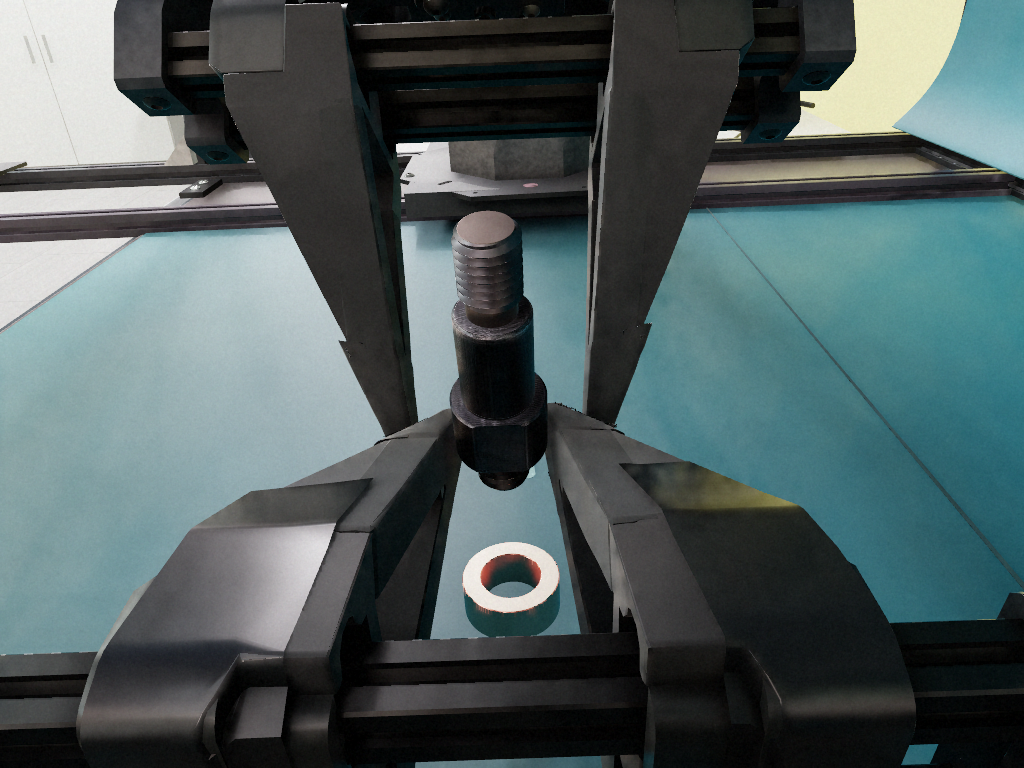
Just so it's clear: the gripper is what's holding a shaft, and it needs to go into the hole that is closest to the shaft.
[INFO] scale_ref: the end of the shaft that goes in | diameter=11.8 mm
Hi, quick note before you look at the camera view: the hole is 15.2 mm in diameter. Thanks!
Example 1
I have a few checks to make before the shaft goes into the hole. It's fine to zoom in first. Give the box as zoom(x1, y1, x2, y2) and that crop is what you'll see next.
zoom(320, 260, 740, 680)
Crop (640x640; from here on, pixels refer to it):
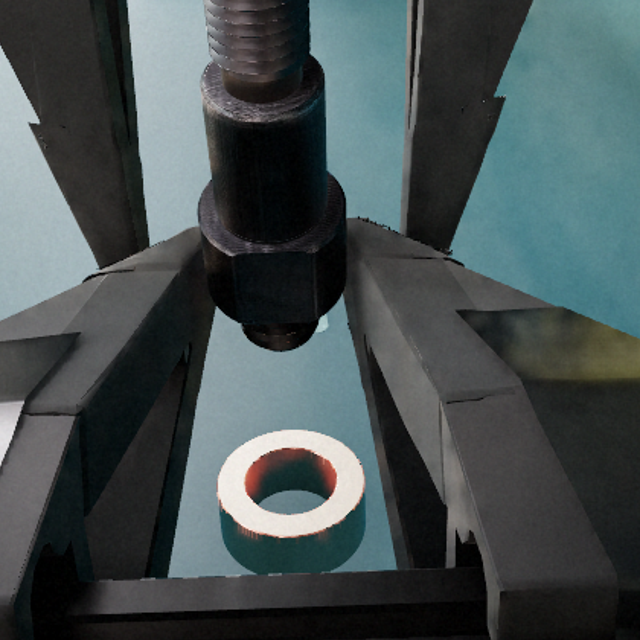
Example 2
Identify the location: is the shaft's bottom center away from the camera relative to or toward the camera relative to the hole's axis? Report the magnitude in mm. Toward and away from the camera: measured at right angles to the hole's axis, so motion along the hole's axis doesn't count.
toward, 2.4 mm
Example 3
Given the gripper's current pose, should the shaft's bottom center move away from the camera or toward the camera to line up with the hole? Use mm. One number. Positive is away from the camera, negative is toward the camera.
2.4
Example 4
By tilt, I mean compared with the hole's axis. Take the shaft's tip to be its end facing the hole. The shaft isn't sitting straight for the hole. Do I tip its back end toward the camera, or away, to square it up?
Away
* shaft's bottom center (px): (279, 324)
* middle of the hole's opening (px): (290, 480)
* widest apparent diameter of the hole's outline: 91 px
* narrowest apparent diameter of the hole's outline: 66 px
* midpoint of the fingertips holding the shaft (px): (277, 253)
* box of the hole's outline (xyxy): [245, 448, 335, 514]
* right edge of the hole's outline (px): (336, 476)
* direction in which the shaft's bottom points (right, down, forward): [0.04, 0.70, 0.72]
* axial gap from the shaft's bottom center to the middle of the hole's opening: 34.3 mm
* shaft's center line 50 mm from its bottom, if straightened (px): (258, 10)
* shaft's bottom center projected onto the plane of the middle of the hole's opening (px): (290, 490)
